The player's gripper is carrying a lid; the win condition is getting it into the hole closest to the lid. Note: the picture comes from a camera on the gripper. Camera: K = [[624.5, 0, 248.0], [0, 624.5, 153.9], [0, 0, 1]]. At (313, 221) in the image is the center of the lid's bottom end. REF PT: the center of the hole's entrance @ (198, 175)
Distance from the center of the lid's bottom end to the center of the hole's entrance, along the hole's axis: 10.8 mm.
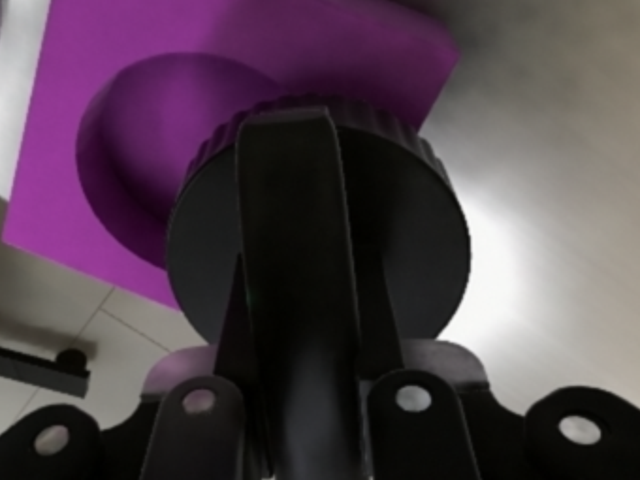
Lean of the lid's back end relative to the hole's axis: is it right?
Yes
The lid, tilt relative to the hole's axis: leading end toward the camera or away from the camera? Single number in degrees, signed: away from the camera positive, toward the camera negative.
4
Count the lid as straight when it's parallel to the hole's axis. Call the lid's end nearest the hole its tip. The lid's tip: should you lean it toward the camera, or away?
toward
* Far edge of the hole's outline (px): (173, 274)
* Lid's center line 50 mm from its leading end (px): (313, 354)
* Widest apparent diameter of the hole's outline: 257 px
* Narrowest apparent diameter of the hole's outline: 220 px
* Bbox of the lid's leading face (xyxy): [178, 92, 453, 331]
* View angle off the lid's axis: 29°
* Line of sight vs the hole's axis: 31°
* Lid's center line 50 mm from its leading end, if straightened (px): (295, 364)
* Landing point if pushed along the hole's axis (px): (315, 200)
